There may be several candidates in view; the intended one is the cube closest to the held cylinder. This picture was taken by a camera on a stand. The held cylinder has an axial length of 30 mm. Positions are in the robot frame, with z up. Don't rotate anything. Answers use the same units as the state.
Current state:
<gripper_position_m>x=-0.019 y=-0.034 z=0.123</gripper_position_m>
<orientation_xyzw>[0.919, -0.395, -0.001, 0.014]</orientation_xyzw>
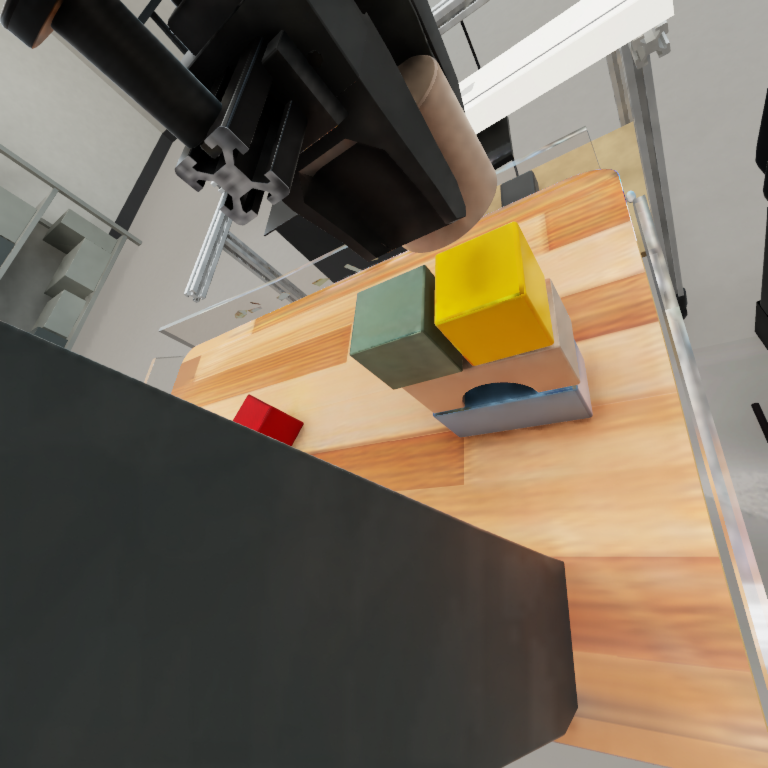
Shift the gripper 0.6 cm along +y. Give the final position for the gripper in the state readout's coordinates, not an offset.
x=-0.019 y=-0.028 z=0.123
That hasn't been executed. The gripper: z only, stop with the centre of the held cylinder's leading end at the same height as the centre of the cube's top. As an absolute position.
x=-0.019 y=-0.034 z=0.098
